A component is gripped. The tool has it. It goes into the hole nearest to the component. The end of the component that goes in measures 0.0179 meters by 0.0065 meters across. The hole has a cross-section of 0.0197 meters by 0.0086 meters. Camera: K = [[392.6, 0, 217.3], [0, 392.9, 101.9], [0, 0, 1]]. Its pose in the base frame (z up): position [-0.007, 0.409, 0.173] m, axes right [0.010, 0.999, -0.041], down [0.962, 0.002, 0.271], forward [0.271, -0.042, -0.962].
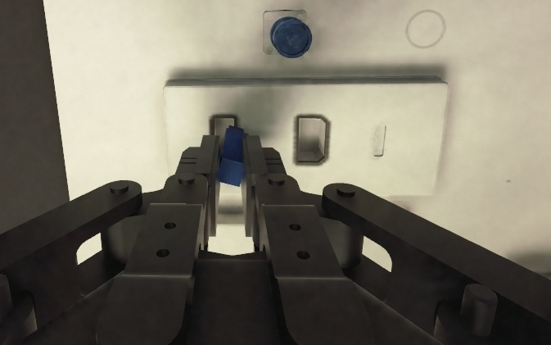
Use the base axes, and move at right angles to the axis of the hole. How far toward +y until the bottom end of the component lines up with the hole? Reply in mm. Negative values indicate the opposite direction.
-2.9

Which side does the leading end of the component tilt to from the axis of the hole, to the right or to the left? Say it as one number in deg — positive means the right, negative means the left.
-0.3

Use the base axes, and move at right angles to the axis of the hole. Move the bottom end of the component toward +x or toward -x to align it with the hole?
-x

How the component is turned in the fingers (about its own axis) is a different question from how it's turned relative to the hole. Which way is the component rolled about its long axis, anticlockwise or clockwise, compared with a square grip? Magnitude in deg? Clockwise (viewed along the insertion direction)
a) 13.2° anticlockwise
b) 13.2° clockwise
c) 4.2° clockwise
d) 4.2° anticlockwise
b

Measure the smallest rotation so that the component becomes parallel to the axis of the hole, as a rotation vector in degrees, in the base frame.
[0, 1, 0]

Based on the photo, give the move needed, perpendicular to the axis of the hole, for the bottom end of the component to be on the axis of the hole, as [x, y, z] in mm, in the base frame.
[-2.1, -2.9, 0.0]

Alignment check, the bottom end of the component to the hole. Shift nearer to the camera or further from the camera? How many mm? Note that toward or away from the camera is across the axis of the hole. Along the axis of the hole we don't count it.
Nearer, 1.9 mm

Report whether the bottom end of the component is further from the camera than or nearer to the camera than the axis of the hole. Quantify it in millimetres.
Further, 1.9 mm

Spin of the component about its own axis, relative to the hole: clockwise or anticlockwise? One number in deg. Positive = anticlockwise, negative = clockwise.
-13.6

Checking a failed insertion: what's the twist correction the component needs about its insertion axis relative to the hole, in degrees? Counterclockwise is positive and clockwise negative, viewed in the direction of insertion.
13.6°
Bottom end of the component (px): (231, 145)
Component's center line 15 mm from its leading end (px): (231, 160)
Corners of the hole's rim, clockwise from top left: (214, 118), (234, 118), (234, 162), (215, 161)
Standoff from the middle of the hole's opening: 0.7 mm
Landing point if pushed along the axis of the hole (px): (231, 145)
